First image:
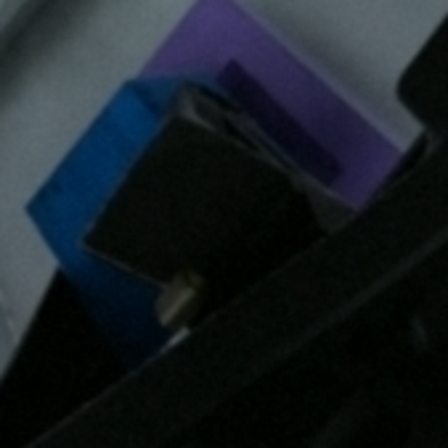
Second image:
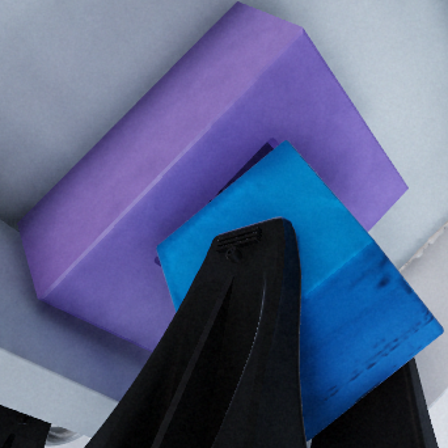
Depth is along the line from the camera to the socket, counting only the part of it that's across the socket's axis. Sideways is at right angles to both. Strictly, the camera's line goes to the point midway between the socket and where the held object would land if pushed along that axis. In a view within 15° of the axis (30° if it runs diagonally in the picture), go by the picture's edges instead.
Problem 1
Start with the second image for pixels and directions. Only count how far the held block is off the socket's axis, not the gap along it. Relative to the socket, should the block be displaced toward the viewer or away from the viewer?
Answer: Away from the viewer
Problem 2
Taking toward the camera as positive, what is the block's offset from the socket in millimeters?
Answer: 6 mm
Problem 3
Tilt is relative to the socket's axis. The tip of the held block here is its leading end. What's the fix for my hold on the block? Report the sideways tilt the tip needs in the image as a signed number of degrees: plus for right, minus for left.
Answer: -8.7°
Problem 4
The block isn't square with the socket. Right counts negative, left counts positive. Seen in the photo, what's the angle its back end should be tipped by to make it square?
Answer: -8.7°
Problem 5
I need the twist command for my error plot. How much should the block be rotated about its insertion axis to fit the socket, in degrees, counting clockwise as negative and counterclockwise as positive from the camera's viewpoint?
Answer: 1.7°
